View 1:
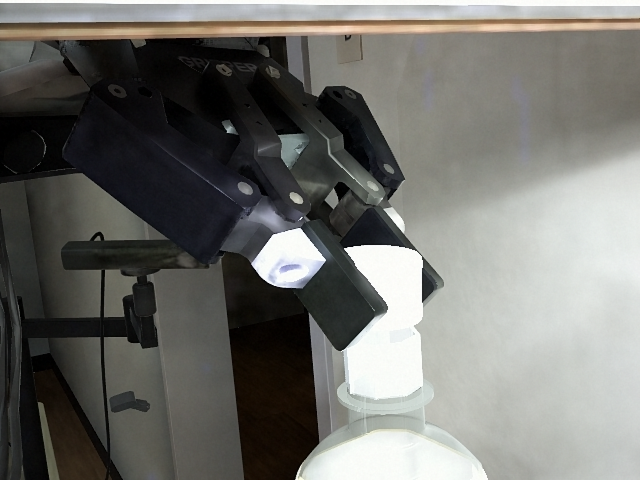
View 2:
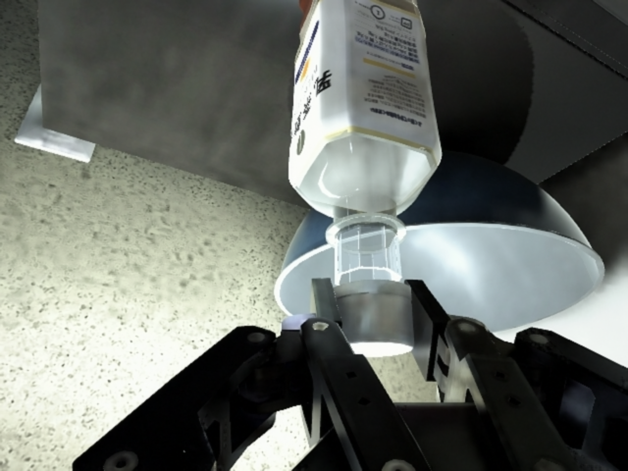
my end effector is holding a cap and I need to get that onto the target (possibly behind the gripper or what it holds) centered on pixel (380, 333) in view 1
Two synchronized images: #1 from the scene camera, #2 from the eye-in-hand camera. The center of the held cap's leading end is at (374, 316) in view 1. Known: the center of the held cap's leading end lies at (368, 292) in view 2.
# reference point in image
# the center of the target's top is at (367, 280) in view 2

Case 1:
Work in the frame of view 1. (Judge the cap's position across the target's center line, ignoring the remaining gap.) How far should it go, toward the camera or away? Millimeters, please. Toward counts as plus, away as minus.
+1.1 mm

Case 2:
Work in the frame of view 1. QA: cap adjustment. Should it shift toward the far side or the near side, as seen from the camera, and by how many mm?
Near side, 1.1 mm

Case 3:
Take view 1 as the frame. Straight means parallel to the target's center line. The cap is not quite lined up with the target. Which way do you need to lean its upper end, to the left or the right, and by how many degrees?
To the left, 4.0°

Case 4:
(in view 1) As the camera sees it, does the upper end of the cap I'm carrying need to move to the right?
No

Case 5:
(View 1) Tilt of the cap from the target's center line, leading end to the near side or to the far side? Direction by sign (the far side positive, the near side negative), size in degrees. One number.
0.7
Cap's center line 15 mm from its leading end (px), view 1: (375, 272)
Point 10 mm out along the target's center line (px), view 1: (378, 304)
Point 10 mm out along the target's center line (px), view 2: (368, 305)
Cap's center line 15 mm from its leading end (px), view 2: (371, 332)
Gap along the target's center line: 5.7 mm
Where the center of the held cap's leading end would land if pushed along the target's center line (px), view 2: (368, 278)
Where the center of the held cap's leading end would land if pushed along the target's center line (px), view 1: (375, 332)
